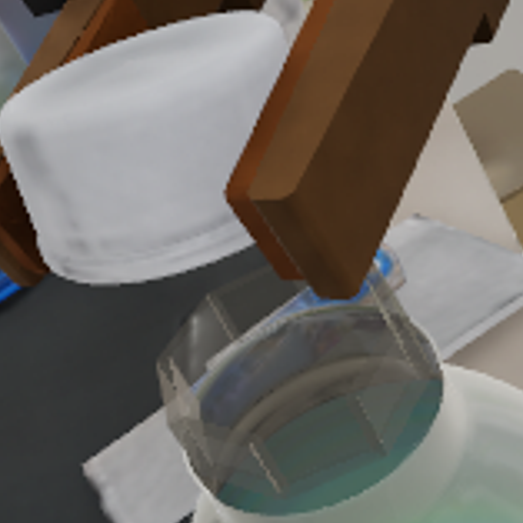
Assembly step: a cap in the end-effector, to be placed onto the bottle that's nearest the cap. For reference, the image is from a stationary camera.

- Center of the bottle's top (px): (273, 339)
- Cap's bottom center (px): (182, 208)
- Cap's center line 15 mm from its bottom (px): (134, 72)
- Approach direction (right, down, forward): [0.47, 0.74, 0.48]
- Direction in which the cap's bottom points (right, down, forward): [0.33, 0.86, 0.39]
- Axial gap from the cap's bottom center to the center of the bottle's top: 8.6 mm
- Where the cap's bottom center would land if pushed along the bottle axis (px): (217, 269)
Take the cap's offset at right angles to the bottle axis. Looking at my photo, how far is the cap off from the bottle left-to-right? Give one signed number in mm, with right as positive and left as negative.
-1.4 mm
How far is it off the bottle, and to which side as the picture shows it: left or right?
1.4 mm to the left
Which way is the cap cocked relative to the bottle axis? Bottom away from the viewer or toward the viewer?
Toward
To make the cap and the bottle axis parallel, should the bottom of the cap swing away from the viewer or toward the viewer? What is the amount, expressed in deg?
Away, 6°
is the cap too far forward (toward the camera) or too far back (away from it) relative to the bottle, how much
too far back, 15.3 mm
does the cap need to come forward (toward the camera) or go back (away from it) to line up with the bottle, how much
forward, 15.3 mm
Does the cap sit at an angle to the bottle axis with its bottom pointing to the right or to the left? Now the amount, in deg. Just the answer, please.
Left, 10°
